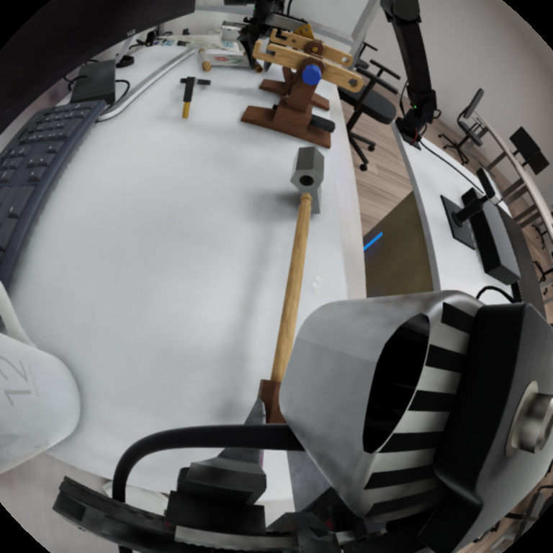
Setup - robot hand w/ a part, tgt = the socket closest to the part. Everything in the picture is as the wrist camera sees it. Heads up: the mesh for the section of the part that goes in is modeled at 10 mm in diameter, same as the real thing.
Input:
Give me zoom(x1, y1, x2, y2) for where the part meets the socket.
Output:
zoom(260, 140, 360, 240)
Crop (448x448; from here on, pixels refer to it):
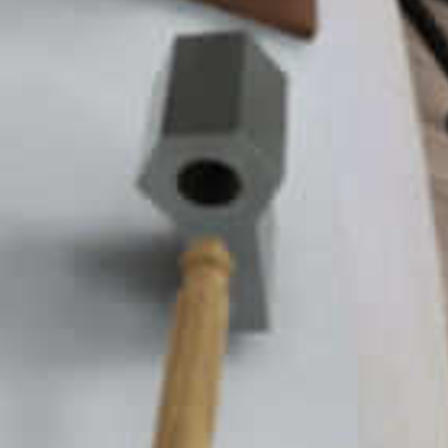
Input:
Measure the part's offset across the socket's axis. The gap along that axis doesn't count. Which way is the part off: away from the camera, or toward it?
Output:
away
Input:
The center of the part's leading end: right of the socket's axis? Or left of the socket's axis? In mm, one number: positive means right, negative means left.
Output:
+1.5
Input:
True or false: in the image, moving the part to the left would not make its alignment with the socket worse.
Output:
True
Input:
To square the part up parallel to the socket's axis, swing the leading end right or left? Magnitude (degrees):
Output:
left, 1°
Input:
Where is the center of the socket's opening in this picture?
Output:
(208, 183)
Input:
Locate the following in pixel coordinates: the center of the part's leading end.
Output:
(209, 247)
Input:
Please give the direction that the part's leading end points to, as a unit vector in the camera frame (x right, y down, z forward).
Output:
[0.17, -0.88, 0.44]
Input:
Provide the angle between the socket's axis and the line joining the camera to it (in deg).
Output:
42°
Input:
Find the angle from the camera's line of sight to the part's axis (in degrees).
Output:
44°
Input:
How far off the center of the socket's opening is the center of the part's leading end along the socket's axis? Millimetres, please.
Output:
9.3 mm
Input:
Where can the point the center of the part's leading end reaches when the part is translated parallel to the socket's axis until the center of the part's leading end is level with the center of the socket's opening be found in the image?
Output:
(213, 214)
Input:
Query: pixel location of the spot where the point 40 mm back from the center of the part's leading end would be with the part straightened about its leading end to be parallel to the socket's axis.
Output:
(191, 410)
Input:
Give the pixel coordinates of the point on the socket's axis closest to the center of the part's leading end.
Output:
(205, 216)
